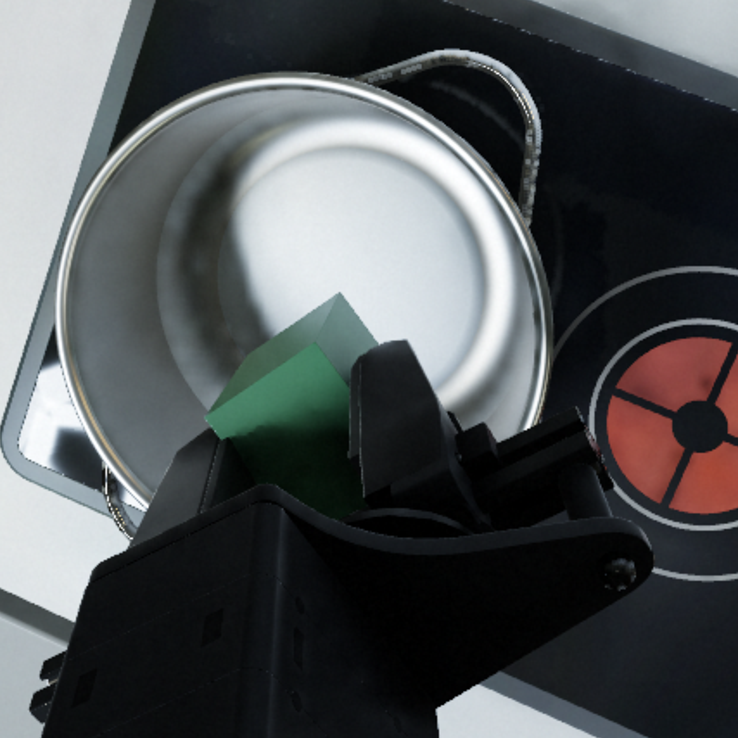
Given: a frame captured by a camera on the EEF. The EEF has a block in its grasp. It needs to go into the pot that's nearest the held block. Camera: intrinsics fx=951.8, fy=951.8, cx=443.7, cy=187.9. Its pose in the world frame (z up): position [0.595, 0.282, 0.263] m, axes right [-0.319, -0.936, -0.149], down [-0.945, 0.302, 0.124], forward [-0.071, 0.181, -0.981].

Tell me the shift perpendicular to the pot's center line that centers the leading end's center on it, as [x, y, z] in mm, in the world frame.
[14.9, 9.9, 0.0]
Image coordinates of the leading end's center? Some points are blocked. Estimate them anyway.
[344, 391]
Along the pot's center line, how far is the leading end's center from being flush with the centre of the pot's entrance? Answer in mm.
8 mm
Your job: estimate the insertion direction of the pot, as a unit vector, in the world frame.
[0.00, 0.00, -1.00]
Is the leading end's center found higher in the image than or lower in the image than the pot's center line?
lower
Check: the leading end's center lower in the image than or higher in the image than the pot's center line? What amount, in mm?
11 mm lower
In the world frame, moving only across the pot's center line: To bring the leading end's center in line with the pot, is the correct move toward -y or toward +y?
+y
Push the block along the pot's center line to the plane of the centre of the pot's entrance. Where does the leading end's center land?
[352, 380]
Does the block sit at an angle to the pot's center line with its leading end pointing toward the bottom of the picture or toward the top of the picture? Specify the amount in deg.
1° up
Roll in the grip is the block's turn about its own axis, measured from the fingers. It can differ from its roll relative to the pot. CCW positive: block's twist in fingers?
+8°
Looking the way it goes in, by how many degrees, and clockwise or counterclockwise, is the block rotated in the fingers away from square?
It's rotated 8° counterclockwise away from square.
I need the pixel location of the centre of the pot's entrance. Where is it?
[293, 331]
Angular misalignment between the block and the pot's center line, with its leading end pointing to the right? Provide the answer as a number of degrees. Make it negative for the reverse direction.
-7
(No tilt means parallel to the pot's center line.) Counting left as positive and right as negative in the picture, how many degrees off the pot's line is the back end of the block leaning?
-7°
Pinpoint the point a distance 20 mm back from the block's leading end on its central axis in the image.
[332, 426]
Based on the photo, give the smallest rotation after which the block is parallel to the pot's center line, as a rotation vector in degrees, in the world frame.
[-7, 4, 0]
